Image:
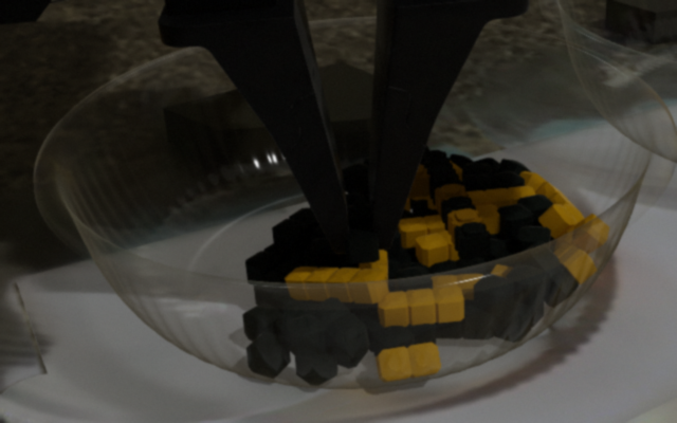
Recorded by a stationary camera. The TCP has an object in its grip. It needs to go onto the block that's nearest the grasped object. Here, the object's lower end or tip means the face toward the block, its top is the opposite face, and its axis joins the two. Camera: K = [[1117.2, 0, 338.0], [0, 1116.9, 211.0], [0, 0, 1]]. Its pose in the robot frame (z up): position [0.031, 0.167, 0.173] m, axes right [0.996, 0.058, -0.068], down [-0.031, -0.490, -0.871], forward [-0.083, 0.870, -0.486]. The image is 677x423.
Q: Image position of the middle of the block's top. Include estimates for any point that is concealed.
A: (372, 261)

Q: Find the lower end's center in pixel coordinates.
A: (362, 244)

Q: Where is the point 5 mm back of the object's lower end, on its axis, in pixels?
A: (360, 226)

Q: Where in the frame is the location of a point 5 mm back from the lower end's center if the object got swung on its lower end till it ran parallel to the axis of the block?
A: (361, 227)

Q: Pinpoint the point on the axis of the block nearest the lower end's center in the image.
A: (371, 238)

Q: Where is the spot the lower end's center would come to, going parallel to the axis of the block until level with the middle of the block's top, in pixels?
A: (363, 267)

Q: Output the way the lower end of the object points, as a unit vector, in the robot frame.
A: [0.03, -0.12, -0.99]

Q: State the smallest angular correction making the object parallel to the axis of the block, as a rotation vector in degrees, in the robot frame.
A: [7, 1, 0]

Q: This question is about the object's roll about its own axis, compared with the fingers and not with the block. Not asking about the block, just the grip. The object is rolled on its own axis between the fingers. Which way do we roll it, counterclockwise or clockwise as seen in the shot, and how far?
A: Counterclockwise, 2°

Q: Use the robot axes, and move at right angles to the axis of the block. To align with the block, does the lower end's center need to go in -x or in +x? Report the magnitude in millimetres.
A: +x, 2.2 mm

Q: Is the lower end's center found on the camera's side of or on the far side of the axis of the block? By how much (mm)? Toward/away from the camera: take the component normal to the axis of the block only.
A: camera's side, 2.8 mm

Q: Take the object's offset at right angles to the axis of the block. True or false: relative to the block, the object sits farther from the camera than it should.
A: False

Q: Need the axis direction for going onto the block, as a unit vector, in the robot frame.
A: [0.00, 0.00, -1.00]

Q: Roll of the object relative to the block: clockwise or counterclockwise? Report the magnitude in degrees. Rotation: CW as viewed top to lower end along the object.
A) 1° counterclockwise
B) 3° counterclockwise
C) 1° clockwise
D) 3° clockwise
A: B

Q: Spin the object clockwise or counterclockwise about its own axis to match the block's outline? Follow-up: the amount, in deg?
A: clockwise, 3°

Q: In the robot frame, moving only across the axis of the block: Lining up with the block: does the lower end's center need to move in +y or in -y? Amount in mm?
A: +y, 2.9 mm

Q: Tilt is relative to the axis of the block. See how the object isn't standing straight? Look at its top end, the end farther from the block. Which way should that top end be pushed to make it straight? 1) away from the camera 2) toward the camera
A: 2

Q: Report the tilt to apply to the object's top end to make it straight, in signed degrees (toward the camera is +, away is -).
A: +7°
